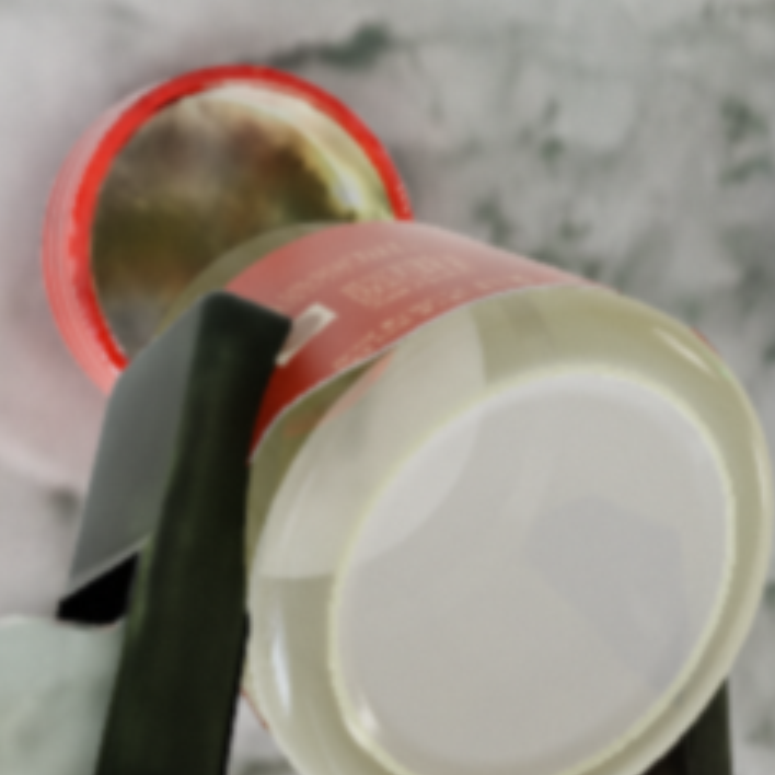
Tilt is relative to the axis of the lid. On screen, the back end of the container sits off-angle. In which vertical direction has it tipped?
Down
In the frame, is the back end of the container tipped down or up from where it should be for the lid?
down
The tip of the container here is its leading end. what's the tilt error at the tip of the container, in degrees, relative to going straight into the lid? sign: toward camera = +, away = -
-6°
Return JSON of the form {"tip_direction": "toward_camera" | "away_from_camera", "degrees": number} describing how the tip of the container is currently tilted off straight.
{"tip_direction": "away_from_camera", "degrees": 6}
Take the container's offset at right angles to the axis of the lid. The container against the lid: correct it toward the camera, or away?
toward the camera
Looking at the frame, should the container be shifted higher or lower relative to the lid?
Higher
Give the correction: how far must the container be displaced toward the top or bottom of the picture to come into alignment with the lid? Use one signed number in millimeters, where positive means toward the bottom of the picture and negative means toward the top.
-17 mm
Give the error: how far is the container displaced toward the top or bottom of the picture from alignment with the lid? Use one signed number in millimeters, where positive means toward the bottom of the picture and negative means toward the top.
+17 mm
